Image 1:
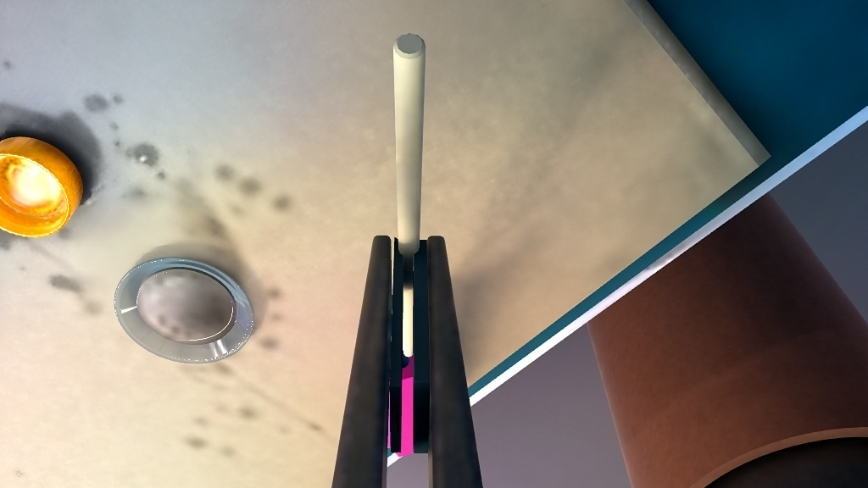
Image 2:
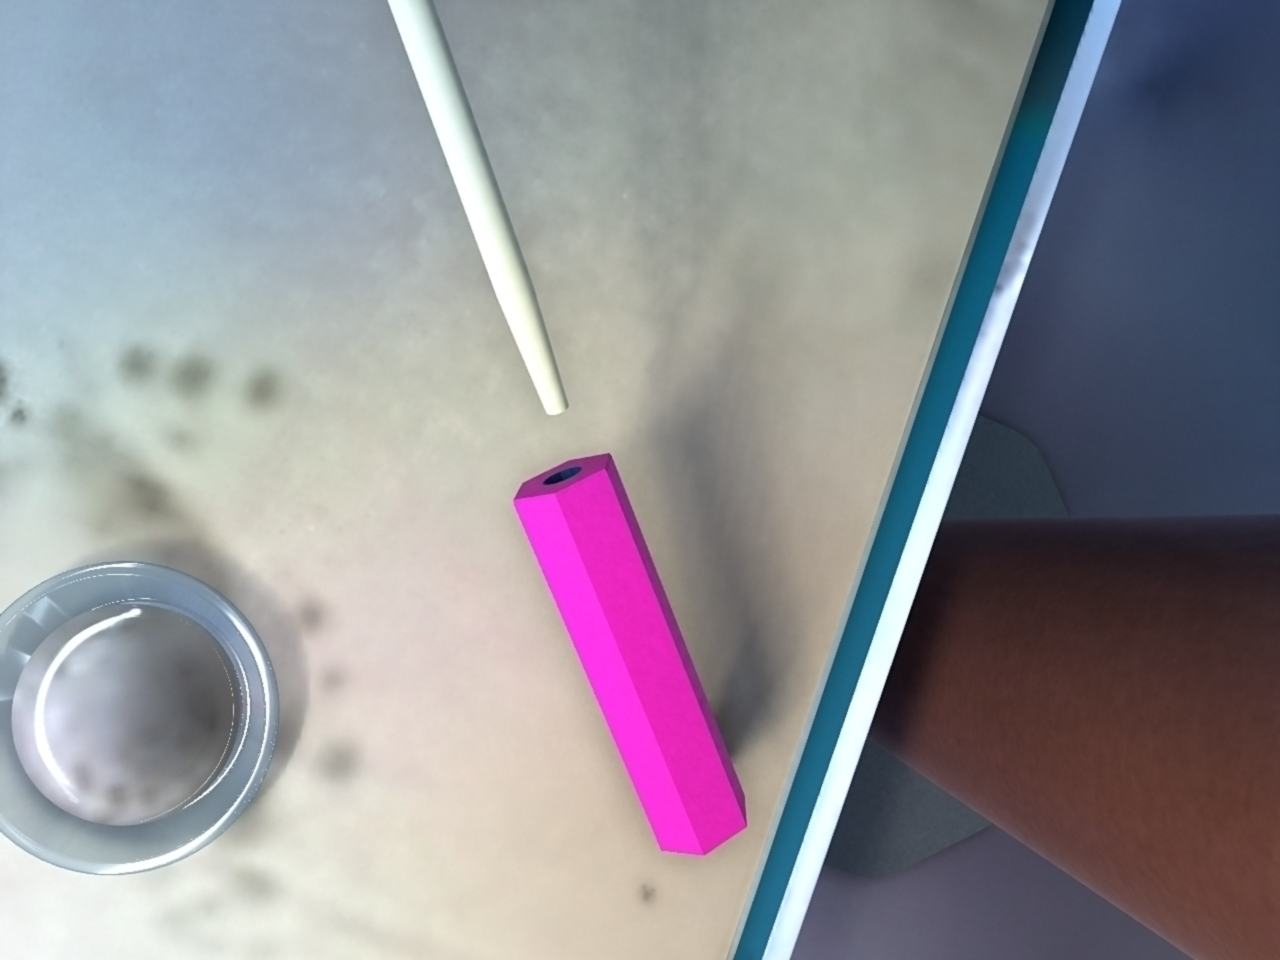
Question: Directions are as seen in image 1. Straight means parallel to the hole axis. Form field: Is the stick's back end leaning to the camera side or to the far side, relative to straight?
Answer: The back end leans 15° to the camera side.
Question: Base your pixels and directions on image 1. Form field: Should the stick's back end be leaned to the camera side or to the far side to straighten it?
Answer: The back end should be leaned 15° to the far side.
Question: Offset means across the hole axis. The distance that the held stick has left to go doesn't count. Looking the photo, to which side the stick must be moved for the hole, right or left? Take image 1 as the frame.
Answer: Left
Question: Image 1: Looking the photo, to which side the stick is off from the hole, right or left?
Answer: Right
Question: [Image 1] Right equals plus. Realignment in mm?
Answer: -2.7 mm
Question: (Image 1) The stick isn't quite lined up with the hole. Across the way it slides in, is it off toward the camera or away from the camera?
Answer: toward
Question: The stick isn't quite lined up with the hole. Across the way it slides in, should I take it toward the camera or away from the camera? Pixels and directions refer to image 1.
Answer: away
